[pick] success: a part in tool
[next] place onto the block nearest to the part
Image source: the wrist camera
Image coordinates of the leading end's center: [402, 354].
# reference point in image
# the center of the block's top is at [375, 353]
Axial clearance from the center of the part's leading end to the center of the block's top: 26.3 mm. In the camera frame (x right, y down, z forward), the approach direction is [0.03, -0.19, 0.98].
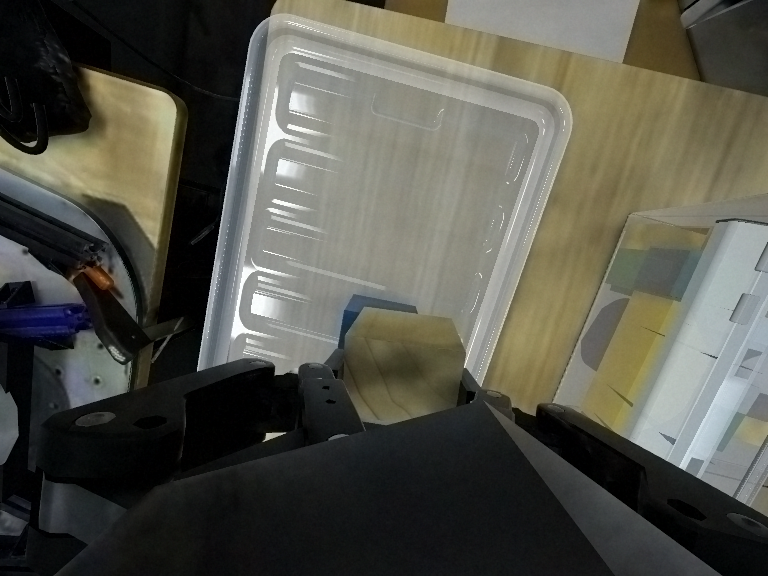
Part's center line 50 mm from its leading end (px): [397, 400]
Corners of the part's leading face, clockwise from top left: [364, 306], [452, 318], [438, 402], [355, 388]
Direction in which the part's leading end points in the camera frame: [0.10, -0.18, 0.98]
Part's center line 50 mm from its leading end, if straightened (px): [405, 401]
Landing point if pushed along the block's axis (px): [401, 339]
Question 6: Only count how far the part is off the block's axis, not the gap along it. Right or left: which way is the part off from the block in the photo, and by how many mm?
Right, 17 mm
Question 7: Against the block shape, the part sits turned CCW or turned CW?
CCW
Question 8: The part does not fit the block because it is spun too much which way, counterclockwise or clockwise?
counterclockwise
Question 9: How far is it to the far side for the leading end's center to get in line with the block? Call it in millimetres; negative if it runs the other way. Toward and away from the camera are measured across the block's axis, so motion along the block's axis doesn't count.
+11
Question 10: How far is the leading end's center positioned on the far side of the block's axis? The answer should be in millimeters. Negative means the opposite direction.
-11
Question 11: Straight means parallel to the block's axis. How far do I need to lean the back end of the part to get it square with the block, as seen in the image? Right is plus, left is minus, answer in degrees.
4°
